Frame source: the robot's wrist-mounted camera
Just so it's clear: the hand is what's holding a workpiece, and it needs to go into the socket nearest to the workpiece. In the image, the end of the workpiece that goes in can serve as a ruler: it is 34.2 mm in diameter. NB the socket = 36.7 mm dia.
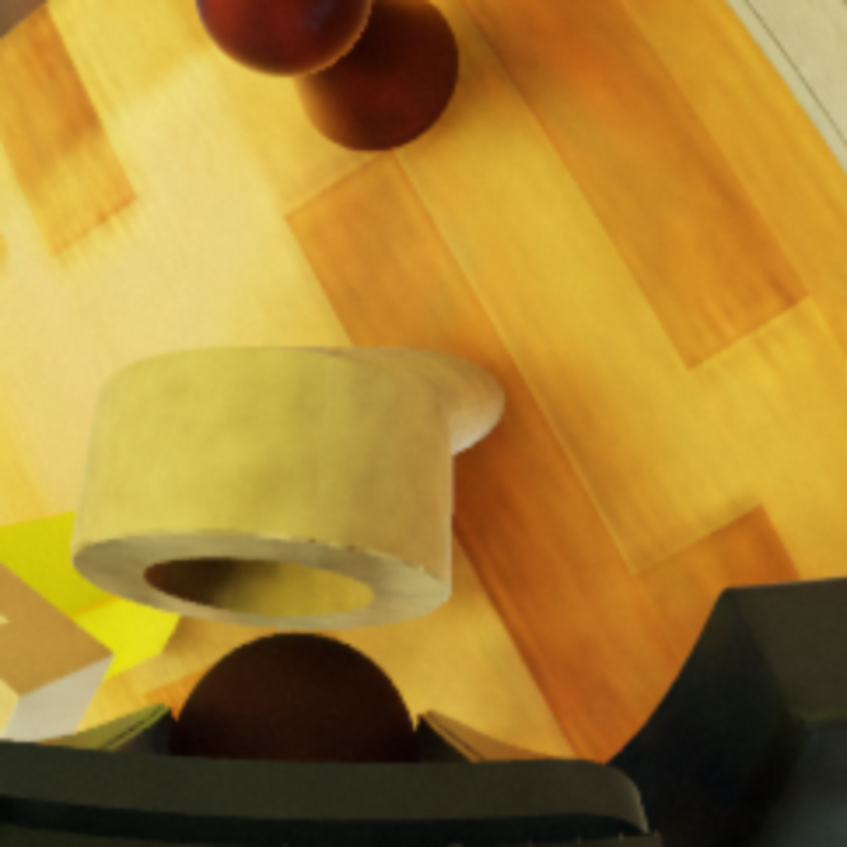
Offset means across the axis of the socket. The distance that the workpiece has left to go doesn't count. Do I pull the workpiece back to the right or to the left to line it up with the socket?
left

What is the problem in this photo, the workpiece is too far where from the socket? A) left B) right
B
